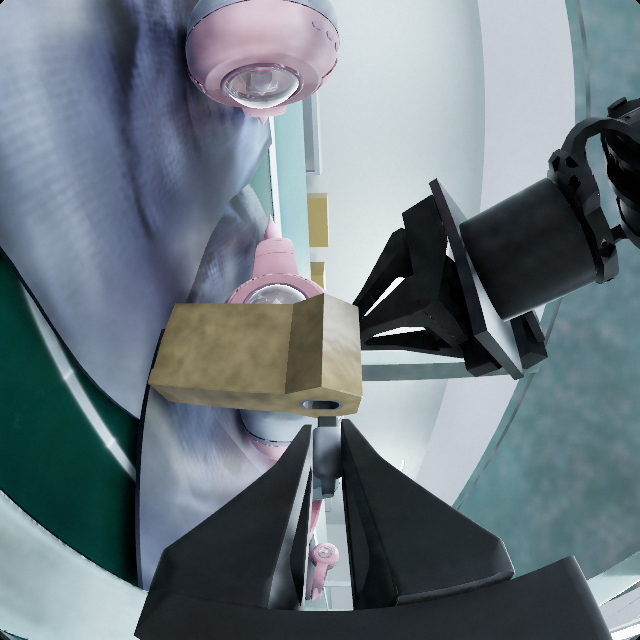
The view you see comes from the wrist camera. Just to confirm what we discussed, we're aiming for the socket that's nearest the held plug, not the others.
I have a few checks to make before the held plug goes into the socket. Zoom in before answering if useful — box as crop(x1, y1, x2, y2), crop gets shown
crop(270, 350, 420, 500)
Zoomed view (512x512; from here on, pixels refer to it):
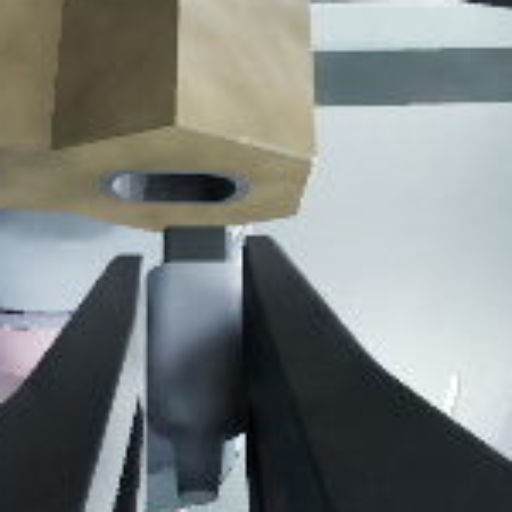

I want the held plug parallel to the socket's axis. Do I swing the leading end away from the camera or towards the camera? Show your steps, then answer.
If it were straight, the held plug would be seen about 71° from end-on
It's seen about 53° from end-on
Its back end leans 71 - 53 = 18° towards the camera, so its leading end points away from the camera
Answer: Towards

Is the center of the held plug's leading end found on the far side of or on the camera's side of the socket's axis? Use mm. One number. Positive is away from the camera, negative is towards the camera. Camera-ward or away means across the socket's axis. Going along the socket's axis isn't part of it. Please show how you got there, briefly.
Leading end at [197, 232], socket at [174, 188]
Gap along the axis ≈ 5.7 mm
Pushed straight in, it lands at [198, 188]
Its miss has a component of 0.3 px towards the camera
Scale that way ≈ 3.01 px/mm
Offset = 0.3 / 3.01 = 0.1 mm
Answer: -0.1

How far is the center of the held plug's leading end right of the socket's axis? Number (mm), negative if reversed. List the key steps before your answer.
Leading end at [197, 232], socket at [174, 188]
Gap along the axis ≈ 5.7 mm
Pushed straight in, it lands at [198, 188]
Its miss has a component of 23.4 px right
Scale that way ≈ 8.26 px/mm
Offset = 23.4 / 8.26 = 2.8 mm
Answer: 2.8

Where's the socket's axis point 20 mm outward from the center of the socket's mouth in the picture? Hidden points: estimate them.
[169, 347]

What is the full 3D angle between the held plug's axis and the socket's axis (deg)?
18
